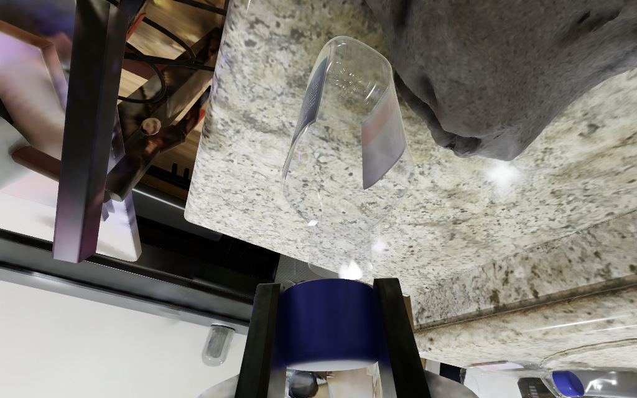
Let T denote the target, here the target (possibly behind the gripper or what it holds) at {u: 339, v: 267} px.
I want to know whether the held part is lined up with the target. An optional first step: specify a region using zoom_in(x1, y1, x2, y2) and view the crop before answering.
zoom_in(170, 148, 420, 398)
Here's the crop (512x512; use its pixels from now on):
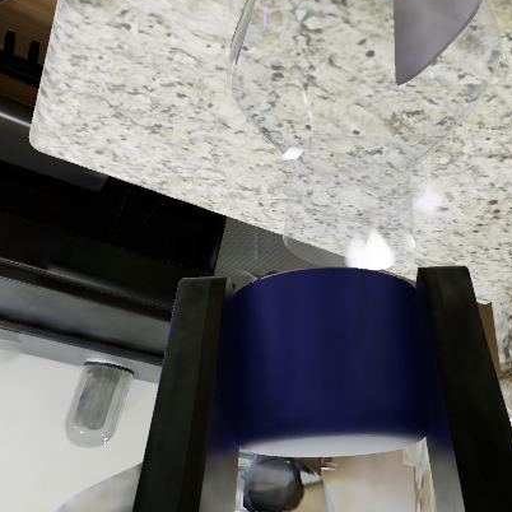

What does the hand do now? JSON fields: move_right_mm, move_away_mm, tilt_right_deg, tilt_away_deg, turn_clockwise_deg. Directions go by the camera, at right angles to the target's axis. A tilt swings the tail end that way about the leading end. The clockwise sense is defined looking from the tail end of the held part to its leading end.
{"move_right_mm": 3.6, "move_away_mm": 6.2, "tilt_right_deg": -8, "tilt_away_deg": 0, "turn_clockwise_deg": 0}

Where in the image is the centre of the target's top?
(347,244)

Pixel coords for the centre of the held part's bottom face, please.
(323,303)

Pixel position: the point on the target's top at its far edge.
(345,271)

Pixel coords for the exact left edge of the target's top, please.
(282,238)

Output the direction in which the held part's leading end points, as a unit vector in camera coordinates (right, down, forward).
[-0.03, -0.76, 0.65]

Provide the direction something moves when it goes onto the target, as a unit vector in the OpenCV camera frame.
[0.10, -0.75, 0.65]

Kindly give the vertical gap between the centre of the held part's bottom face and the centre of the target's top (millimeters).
13.8

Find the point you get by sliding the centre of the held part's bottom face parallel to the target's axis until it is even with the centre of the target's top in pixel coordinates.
(329,227)

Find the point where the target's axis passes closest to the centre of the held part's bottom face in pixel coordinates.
(343,317)
